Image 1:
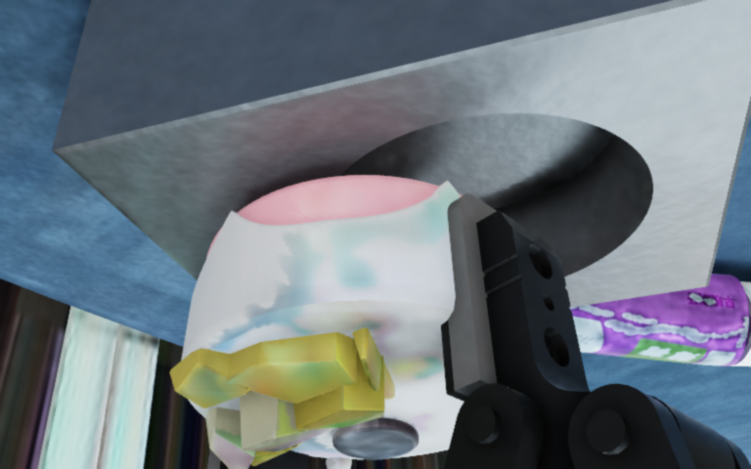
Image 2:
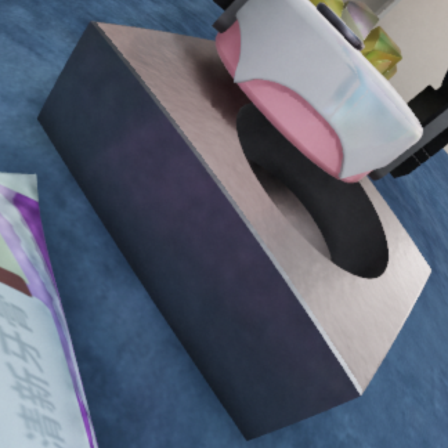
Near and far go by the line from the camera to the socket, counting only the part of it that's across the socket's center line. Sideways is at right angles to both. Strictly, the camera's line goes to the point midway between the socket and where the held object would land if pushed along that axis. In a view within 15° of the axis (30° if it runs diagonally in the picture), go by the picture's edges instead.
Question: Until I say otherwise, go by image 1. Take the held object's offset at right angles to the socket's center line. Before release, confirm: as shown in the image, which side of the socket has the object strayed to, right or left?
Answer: Left
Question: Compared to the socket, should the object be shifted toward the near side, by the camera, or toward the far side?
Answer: Toward the near side, 3.8 mm.
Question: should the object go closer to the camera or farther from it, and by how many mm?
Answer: closer to the camera, 3.8 mm
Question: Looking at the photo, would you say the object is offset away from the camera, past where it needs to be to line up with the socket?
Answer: Yes
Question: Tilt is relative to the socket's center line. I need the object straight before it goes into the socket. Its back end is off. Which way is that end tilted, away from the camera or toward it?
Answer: Toward the camera.
